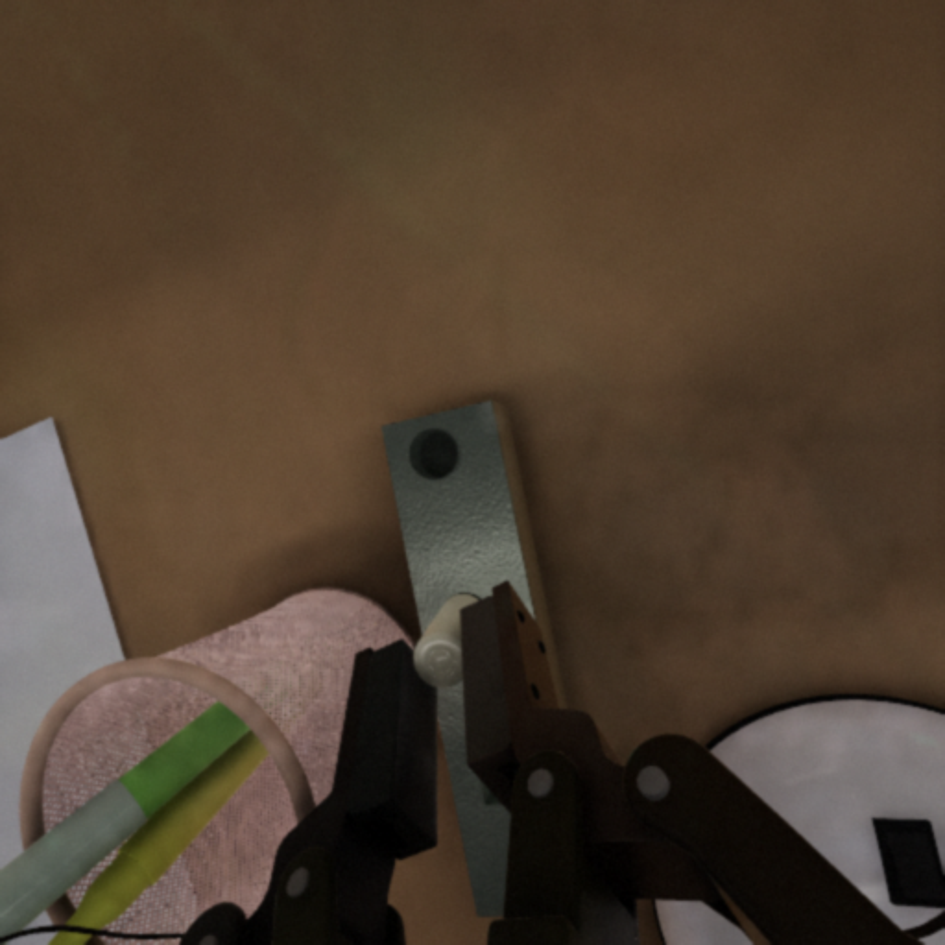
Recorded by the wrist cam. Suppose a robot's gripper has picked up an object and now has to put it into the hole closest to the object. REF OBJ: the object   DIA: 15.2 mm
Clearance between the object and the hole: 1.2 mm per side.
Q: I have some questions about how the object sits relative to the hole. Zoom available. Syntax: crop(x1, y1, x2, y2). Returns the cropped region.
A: crop(340, 520, 530, 710)
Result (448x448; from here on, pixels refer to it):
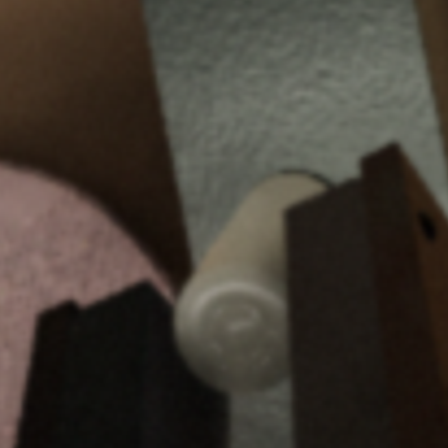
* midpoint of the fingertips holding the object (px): (255,296)
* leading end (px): (293,226)
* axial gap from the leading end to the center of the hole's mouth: 9 mm
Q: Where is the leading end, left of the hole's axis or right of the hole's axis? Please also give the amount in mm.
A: right, 1 mm
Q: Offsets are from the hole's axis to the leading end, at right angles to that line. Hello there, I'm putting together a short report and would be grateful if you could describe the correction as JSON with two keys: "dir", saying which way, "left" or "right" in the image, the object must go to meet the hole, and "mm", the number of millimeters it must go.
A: {"dir": "left", "mm": 1}
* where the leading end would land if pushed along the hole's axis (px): (307,210)
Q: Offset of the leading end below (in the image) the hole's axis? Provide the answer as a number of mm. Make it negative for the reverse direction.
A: -3
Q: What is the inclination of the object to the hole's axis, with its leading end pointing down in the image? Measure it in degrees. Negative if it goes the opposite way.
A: -1
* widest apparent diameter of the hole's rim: 124 px
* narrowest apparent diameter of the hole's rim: 115 px
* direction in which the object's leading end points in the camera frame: [0.14, -0.04, 0.99]
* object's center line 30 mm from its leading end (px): (252,303)
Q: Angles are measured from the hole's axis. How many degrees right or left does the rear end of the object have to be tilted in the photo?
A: 5° left.
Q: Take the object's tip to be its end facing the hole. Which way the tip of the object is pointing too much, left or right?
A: It points too much to the left.
